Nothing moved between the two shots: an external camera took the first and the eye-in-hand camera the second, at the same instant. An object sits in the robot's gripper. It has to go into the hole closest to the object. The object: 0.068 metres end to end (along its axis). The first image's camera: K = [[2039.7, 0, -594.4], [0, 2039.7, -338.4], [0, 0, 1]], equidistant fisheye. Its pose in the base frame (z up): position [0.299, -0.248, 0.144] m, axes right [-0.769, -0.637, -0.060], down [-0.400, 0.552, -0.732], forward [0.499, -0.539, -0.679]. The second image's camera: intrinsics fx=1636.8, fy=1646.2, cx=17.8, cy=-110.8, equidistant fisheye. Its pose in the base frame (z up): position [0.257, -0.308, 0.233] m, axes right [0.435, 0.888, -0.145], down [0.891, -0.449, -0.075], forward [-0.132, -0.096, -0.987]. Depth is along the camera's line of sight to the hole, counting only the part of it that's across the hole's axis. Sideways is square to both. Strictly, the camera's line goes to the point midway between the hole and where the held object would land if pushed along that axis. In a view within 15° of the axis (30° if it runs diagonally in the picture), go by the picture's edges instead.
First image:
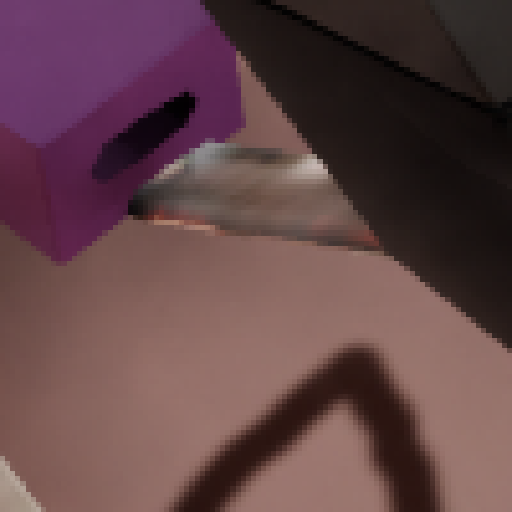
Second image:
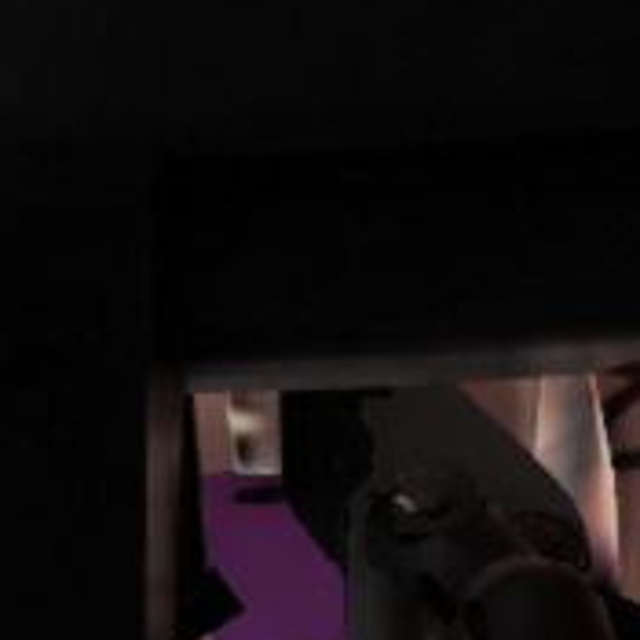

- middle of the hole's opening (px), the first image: (144, 136)
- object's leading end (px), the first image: (170, 180)
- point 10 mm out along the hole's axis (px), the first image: (245, 202)
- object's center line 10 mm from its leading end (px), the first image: (264, 196)
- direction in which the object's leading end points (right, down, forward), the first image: [-0.29, 0.11, 0.95]
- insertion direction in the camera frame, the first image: [-0.41, -0.27, 0.87]
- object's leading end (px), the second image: (268, 467)
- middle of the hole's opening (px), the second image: (271, 494)
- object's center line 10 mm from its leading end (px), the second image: (266, 428)
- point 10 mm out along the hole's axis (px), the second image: (268, 431)
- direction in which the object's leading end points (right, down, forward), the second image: [0.15, 0.75, 0.64]
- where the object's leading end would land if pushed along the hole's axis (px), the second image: (269, 481)
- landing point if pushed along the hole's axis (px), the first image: (147, 165)
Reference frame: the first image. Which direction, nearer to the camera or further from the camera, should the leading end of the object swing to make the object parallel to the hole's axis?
nearer
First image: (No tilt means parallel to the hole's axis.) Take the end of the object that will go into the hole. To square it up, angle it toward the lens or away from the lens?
Toward the lens
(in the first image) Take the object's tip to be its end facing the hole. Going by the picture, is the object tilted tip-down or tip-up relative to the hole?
tip-down
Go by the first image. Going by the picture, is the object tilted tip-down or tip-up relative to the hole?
tip-down
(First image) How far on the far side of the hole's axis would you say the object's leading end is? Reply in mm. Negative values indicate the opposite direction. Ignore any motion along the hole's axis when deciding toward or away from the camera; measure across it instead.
2
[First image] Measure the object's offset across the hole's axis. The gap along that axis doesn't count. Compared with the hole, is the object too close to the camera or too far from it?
Too far
